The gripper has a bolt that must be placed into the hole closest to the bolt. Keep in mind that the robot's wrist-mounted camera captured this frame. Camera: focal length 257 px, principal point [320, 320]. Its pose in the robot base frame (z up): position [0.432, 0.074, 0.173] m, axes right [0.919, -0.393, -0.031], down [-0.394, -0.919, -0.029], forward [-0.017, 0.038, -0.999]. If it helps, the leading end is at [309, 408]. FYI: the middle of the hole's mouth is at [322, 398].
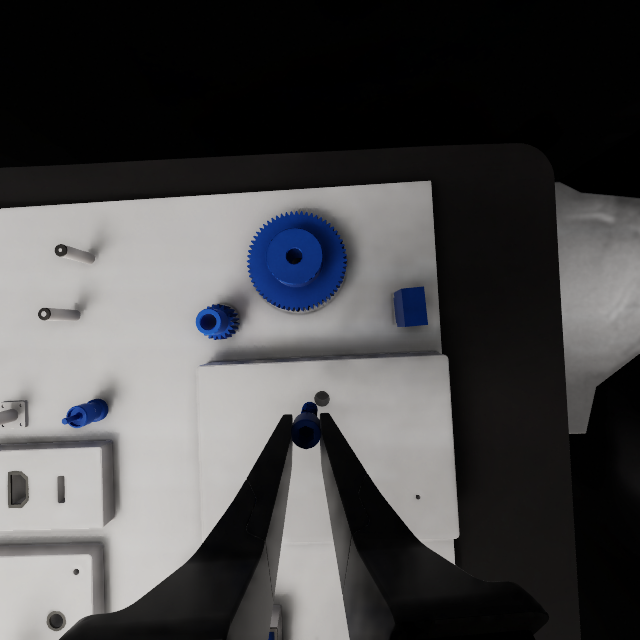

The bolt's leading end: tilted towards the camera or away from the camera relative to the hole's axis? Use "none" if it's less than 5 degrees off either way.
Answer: none

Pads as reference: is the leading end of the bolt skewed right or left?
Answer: Right

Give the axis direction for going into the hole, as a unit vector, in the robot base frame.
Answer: [0.00, 0.00, -1.00]

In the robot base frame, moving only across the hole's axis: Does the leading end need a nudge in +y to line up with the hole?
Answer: No

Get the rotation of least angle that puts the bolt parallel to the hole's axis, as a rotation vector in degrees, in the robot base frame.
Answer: [-3, 1, 0]

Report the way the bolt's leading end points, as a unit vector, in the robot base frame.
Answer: [0.02, 0.06, -1.00]

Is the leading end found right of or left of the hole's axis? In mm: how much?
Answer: Left, 6 mm

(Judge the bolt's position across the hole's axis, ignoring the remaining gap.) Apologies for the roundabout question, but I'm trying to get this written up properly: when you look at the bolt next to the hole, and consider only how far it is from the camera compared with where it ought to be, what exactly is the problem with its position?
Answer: It's too far from the camera

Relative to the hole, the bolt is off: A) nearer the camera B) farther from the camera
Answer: B
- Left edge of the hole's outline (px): [314, 397]
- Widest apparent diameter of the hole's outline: 15 px
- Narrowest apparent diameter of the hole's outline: 15 px
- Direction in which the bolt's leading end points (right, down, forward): [0.02, -0.03, 1.00]
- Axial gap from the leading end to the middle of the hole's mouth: 17 mm
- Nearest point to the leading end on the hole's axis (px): [321, 407]
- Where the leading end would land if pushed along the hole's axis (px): [311, 400]
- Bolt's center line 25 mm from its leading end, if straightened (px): [305, 427]
